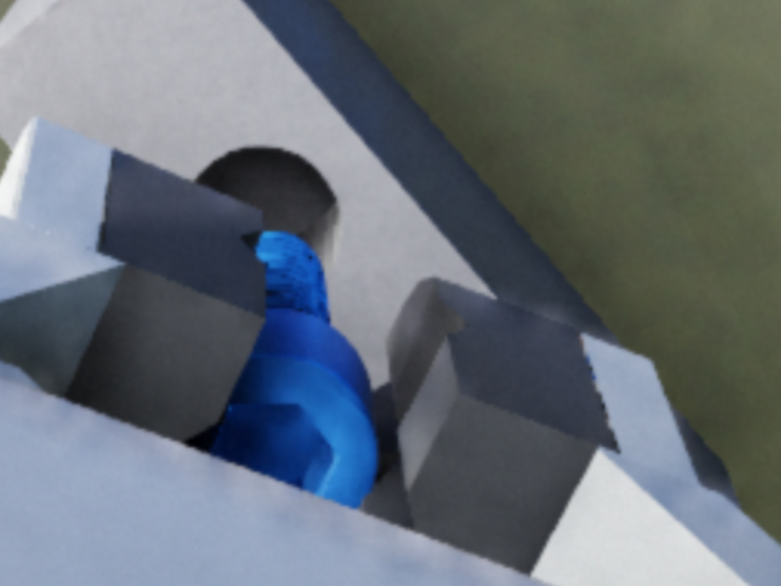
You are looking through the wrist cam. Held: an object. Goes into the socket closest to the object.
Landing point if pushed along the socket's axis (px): x=279, y=204
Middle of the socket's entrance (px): x=261, y=227
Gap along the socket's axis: 17.4 mm
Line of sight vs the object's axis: 21°

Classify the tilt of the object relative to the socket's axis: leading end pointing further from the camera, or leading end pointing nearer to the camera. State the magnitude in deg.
0°
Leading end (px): x=268, y=282
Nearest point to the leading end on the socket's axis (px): x=248, y=308

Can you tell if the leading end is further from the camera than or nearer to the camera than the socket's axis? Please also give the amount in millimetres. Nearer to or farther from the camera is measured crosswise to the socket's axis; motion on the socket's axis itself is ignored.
Nearer, 2.1 mm

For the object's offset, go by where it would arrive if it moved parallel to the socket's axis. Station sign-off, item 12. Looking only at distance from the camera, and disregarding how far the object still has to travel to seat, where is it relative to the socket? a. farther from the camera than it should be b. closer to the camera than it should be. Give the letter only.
b

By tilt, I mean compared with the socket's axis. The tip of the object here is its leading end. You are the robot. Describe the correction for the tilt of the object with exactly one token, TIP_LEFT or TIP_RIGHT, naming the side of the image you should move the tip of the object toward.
TIP_RIGHT

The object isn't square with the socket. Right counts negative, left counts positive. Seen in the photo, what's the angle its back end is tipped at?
-3°
